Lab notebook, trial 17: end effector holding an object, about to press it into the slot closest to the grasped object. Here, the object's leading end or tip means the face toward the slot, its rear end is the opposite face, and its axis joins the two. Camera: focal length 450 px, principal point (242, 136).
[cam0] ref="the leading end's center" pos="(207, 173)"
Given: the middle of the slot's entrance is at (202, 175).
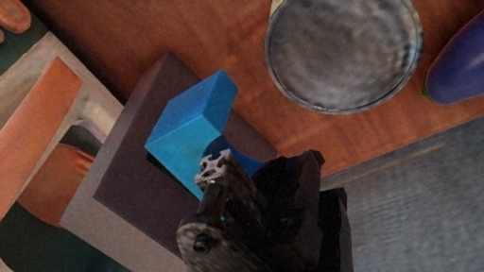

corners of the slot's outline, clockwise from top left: (163, 117), (248, 189), (242, 233), (145, 158)
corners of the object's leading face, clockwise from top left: (168, 100), (256, 194), (245, 244), (142, 146)
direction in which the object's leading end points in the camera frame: [-0.77, 0.37, 0.52]
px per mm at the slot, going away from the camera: 1.2
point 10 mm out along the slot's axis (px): (216, 166)
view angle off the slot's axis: 53°
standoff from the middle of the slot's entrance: 27 mm
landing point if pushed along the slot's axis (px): (164, 201)
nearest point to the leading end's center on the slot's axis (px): (242, 150)
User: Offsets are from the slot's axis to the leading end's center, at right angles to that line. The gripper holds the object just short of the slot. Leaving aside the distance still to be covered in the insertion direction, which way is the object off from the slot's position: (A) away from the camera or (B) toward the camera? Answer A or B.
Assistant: B
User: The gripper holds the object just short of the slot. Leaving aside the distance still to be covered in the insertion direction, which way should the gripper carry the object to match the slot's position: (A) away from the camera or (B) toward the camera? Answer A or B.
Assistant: A
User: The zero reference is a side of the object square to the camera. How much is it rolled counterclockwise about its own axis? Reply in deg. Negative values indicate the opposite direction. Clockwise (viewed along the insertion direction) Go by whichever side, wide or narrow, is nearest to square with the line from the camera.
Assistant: 32
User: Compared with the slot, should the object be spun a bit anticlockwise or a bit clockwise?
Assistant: anticlockwise
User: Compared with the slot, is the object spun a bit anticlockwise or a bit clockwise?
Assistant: clockwise
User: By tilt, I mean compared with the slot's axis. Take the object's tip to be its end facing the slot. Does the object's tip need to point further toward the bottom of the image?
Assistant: Yes
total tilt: 7°
